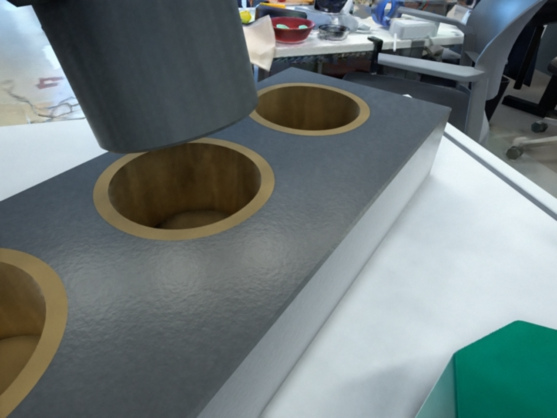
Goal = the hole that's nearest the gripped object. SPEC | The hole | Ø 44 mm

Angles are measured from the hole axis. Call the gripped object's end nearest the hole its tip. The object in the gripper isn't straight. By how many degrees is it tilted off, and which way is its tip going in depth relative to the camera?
12°, tip toward the camera
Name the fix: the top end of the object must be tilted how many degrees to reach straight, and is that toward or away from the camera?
12 degrees toward the camera
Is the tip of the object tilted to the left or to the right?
The tip is tilted to the right.
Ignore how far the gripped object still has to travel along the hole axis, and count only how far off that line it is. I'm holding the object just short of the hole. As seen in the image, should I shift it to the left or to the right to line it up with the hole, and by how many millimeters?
To the left, 1.0 mm
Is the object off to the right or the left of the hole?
It's off to the right.
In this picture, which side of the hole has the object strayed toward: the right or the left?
It has strayed toward the right.
